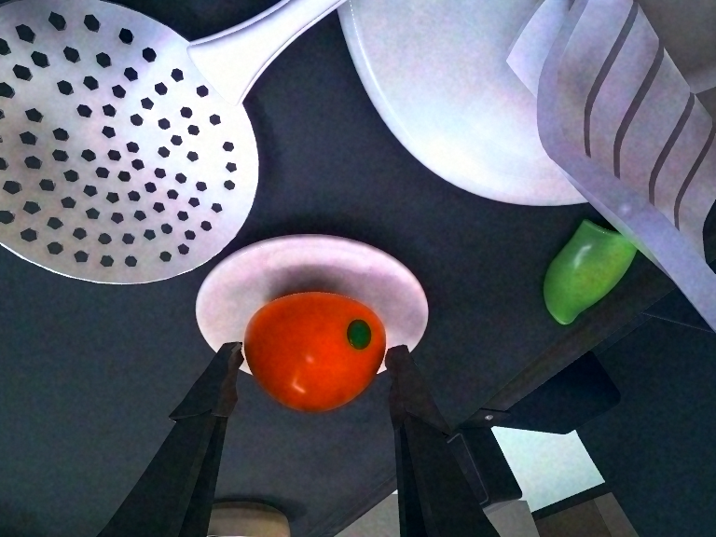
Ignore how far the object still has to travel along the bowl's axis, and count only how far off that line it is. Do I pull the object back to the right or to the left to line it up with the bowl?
left

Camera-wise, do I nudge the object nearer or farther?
farther

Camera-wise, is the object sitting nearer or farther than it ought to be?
nearer
